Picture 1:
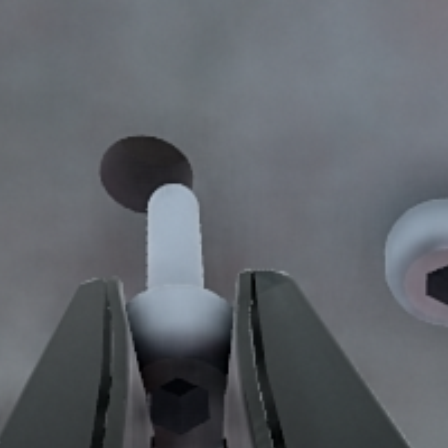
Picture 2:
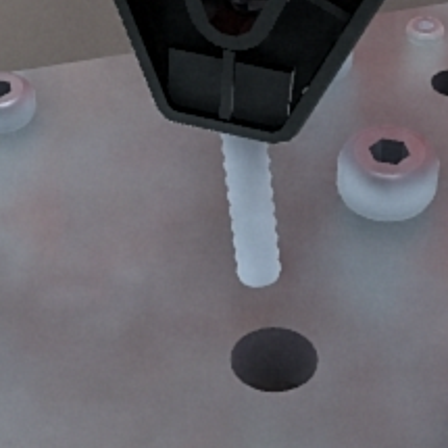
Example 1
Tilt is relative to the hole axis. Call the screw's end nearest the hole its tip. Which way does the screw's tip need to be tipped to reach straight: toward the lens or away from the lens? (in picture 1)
Toward the lens, by 10.5°.

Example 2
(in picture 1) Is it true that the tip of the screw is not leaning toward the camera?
Yes

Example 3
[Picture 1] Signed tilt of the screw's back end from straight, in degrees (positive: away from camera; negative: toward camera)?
-10.5°

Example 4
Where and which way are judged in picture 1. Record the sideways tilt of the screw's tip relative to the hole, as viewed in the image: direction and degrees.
Left, 6.8°

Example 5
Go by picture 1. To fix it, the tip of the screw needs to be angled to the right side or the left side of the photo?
It needs to be angled to the right side.

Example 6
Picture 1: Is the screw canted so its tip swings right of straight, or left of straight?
Left

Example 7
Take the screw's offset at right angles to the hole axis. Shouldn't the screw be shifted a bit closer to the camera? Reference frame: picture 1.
No

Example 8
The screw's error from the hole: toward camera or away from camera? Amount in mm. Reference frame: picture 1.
Toward camera, 3.9 mm.

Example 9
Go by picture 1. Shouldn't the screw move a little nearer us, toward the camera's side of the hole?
No

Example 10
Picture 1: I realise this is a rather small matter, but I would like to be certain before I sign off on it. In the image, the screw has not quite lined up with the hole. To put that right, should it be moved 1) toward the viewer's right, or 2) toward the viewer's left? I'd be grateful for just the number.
2

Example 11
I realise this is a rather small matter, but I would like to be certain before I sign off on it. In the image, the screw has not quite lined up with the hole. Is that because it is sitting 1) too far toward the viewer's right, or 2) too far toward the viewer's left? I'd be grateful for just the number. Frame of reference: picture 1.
1

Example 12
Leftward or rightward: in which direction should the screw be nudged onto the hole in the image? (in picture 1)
Leftward
